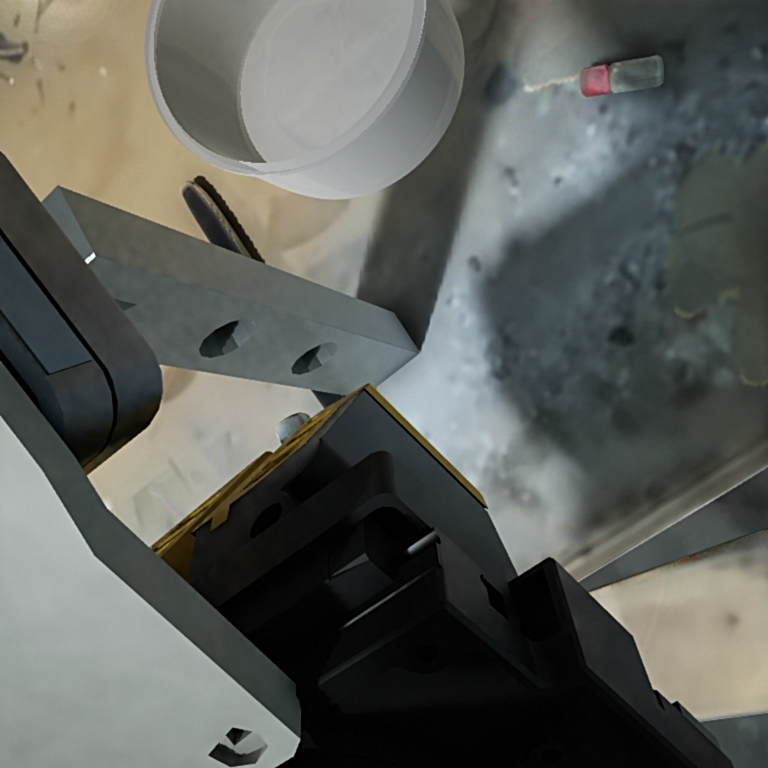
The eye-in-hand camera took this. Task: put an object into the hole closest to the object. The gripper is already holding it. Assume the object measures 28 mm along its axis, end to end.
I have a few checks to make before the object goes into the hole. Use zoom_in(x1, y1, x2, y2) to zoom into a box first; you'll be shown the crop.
zoom_in(150, 280, 360, 490)
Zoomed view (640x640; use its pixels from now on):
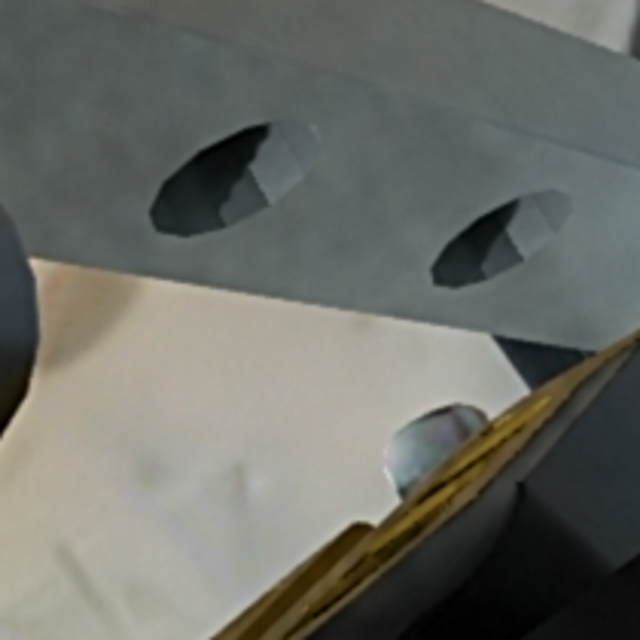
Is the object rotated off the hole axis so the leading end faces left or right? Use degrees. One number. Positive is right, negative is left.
+2
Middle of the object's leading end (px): (428, 429)
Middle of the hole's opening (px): (236, 179)
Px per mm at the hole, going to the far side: 5.8
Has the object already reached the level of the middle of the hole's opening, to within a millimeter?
No
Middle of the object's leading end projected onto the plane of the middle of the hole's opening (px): (270, 156)
